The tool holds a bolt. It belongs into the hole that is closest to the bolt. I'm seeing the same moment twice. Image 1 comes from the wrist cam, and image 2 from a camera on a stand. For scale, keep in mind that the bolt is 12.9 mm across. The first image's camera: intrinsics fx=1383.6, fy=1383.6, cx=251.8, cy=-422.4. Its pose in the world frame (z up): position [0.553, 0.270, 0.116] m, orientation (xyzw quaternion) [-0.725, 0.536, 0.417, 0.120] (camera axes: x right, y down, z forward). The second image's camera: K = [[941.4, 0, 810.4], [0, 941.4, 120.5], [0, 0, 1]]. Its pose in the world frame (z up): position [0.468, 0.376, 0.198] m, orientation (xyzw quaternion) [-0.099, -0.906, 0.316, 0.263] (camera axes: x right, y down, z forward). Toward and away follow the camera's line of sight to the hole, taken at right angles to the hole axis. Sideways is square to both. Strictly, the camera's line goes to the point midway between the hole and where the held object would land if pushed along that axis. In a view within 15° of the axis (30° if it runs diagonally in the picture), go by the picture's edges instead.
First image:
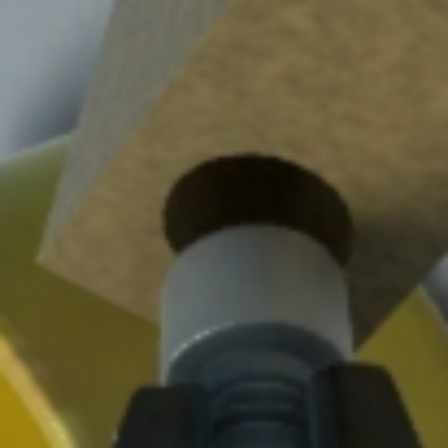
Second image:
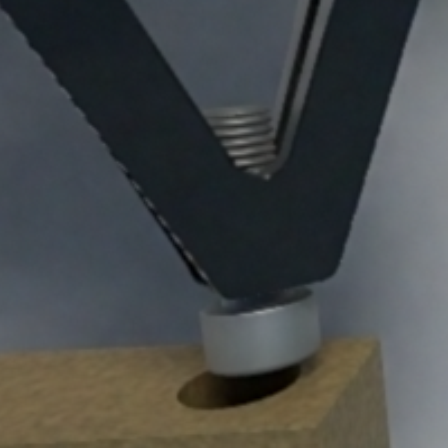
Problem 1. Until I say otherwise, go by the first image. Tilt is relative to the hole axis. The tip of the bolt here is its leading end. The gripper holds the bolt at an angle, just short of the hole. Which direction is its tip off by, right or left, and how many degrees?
Left, 8 degrees

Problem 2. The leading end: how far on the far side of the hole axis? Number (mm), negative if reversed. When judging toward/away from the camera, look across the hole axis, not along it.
3.0

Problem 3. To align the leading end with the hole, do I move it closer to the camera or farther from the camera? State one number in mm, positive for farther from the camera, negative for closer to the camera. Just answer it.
-3.0
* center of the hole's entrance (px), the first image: x=257, y=228
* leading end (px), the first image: x=253, y=286
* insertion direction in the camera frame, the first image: [0.11, -0.38, 0.92]
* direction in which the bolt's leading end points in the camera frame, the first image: [-0.04, -0.39, 0.92]
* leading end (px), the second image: x=265, y=359
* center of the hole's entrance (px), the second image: x=241, y=382
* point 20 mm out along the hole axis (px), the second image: x=221, y=234
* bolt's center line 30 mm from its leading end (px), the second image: x=237, y=131
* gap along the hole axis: 2.3 mm
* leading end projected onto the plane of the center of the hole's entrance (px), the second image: x=267, y=375
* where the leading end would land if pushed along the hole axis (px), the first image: x=256, y=259

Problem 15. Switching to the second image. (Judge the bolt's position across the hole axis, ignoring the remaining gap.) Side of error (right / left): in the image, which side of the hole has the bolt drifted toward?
Right

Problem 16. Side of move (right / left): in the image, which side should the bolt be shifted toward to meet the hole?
Left
